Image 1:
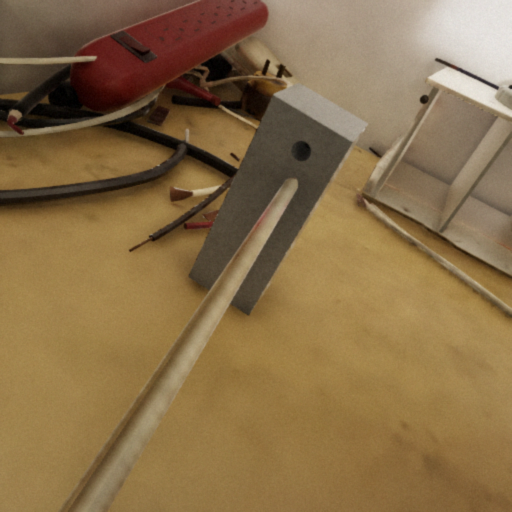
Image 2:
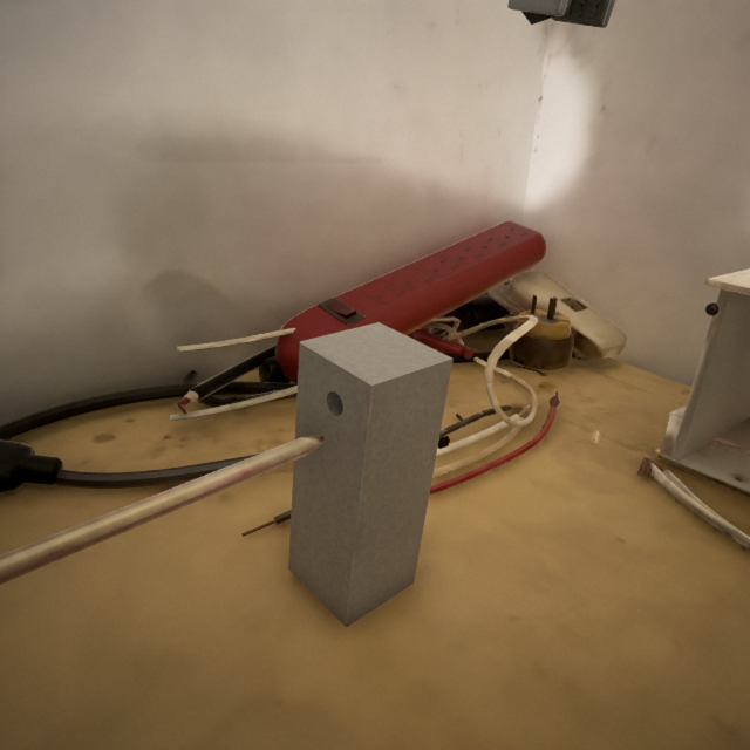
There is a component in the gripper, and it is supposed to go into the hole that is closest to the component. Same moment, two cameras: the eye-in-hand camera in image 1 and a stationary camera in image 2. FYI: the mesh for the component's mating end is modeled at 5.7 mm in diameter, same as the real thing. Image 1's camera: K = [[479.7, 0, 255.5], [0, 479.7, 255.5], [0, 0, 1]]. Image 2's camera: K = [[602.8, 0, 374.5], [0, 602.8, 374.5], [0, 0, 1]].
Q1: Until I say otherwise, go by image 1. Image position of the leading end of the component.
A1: [294, 179]
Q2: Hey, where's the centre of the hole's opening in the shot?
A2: [301, 151]
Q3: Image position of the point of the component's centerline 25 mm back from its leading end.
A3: [281, 199]
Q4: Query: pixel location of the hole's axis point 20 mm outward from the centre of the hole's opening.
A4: [286, 164]
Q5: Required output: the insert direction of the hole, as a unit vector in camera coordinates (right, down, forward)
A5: [0.35, -0.42, 0.83]
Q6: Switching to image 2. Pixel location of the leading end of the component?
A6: [322, 438]
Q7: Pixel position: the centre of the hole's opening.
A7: [334, 403]
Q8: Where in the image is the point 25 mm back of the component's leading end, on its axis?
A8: [260, 464]
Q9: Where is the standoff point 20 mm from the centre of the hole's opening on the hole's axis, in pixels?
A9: [284, 420]
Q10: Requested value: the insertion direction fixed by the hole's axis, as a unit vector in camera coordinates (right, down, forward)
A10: [0.73, -0.23, 0.64]
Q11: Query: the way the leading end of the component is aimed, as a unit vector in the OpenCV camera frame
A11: [0.66, -0.22, 0.71]
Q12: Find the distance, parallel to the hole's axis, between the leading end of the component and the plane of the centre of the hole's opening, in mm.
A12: 7.9 mm
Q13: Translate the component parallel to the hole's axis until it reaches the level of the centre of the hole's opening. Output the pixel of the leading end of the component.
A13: [341, 431]
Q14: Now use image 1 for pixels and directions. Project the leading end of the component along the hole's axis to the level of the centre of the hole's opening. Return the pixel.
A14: [300, 173]
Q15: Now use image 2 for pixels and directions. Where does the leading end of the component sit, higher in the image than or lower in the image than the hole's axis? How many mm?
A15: 9.4 mm lower
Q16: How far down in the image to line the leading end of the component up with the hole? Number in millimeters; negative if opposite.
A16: -9.4
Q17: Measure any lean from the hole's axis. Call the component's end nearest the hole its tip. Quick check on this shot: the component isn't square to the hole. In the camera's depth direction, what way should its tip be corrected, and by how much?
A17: Toward the camera, 6°
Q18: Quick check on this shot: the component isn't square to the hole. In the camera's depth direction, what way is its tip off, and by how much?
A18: Away from the camera, 6°
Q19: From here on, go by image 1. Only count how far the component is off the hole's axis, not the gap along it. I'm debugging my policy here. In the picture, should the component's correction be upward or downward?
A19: Upward
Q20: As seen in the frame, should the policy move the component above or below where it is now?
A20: Above
